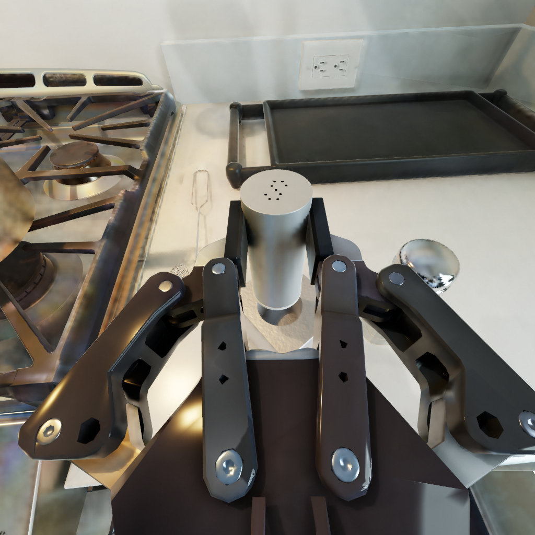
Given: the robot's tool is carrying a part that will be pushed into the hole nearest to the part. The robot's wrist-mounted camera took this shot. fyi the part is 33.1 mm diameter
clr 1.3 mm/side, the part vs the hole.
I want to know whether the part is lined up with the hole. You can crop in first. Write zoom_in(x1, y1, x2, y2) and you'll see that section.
zoom_in(170, 130, 430, 390)
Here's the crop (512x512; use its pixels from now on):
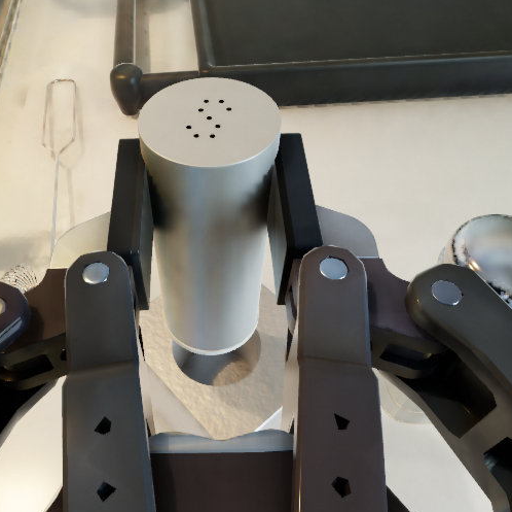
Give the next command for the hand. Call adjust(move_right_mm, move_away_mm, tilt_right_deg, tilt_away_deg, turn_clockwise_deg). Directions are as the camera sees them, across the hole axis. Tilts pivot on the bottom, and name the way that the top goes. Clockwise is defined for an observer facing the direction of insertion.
adjust(2.4, 5.0, 1, 0, 0)
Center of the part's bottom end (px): x=210, y=312
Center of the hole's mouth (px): x=216, y=344
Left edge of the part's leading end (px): x=163, y=311
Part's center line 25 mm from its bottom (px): x=210, y=268
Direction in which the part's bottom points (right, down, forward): [0.03, 0.60, 0.80]
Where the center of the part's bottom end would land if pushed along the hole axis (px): x=210, y=355
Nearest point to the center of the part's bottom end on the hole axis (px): x=217, y=301
